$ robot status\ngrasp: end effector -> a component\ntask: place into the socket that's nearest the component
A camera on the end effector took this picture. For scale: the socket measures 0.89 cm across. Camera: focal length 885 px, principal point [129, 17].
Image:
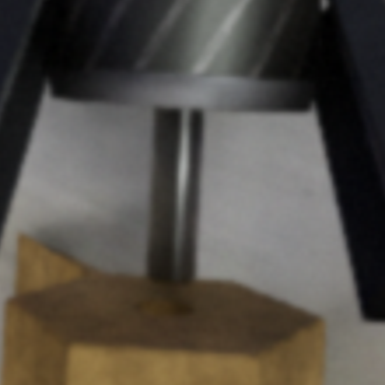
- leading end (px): [170, 279]
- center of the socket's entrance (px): [164, 307]
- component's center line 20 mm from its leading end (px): [176, 155]
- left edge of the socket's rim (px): [135, 305]
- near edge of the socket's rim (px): [163, 315]
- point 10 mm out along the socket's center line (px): [167, 242]
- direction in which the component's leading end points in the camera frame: [-0.05, 1.00, -0.06]
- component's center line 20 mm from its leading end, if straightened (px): [176, 155]
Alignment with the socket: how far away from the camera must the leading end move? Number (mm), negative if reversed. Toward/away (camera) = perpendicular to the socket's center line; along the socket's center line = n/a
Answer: -6
